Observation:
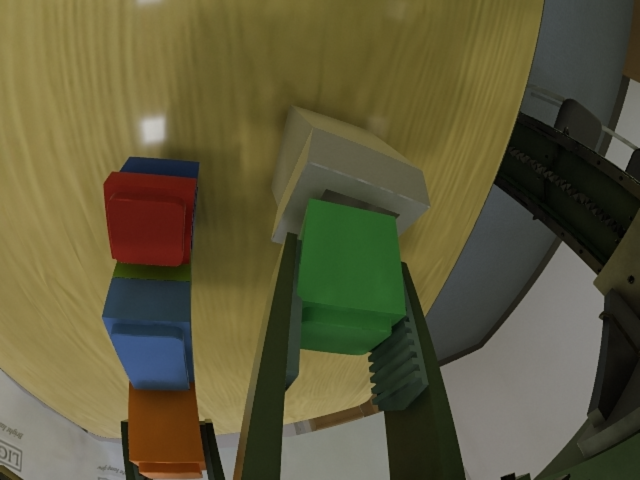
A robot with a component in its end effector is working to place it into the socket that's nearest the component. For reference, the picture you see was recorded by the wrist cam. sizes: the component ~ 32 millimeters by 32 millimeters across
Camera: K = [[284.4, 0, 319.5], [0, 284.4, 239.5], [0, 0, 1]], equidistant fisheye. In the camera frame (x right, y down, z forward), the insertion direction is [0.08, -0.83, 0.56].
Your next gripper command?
Tilt the component's back end 4° farther from the camera, pivoting on its leading end. Turn it 9° clockwise, as seen from its back end. Move the component 2 mm right and 9 mm farther from the camera. Then slide it straight in.
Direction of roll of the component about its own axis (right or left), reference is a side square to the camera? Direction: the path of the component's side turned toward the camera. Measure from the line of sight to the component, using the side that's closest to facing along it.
right
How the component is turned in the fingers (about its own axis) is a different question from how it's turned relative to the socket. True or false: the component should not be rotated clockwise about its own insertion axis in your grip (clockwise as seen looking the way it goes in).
False
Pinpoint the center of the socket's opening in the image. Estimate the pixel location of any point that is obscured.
(347, 224)
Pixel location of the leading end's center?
(341, 234)
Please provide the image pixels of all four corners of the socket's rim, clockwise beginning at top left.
(326, 188), (400, 214), (362, 252), (299, 234)
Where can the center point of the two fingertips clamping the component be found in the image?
(338, 273)
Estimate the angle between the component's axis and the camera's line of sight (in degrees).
50
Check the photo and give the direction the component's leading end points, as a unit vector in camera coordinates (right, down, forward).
[0.07, -0.78, 0.62]
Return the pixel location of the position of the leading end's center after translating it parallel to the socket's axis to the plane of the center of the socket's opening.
(342, 211)
